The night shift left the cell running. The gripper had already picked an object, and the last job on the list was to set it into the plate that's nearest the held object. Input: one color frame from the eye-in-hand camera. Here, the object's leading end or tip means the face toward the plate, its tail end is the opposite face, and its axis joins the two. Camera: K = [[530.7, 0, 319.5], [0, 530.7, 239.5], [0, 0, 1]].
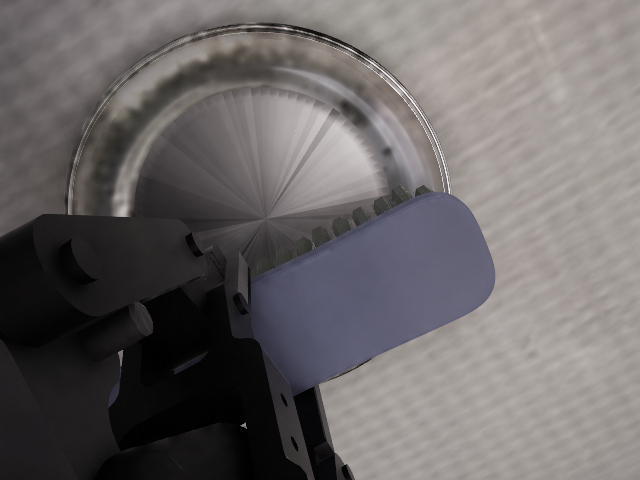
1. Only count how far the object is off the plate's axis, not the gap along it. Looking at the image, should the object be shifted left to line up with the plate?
Yes
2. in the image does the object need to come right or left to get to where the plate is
left
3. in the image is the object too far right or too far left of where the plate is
too far right
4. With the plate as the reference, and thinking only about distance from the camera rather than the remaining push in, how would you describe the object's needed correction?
Closer to the camera
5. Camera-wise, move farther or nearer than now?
Nearer
